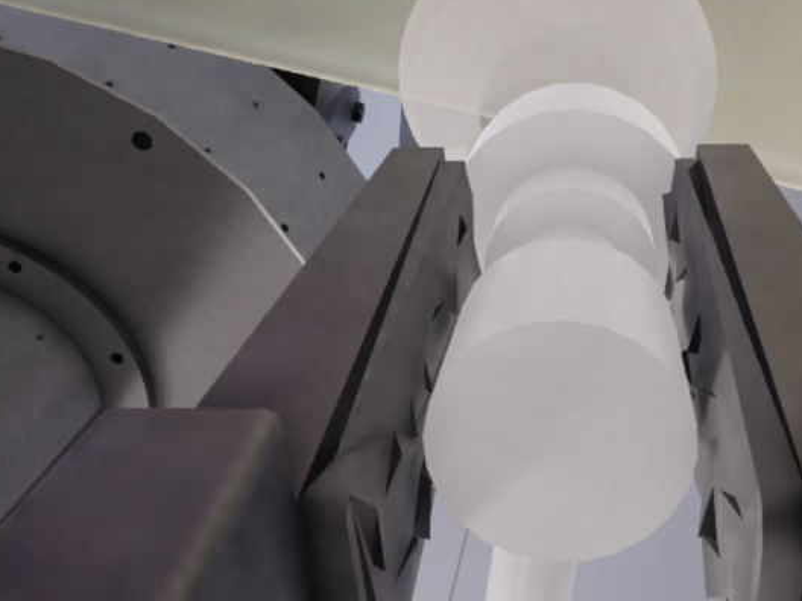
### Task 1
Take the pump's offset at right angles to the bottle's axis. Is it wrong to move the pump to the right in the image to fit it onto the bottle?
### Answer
Yes

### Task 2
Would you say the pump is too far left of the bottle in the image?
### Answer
No

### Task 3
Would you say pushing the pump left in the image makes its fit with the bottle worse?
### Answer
No

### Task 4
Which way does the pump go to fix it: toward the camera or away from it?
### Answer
Toward the camera, 3.2 mm.

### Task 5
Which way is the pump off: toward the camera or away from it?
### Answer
Away from the camera, 3.2 mm.

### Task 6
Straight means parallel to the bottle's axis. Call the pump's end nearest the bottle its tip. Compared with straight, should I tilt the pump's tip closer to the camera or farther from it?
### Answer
Closer to the camera.

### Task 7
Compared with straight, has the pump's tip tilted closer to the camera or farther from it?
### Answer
Farther from the camera.

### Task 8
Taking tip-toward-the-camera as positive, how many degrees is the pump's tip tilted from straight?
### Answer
-7 degrees
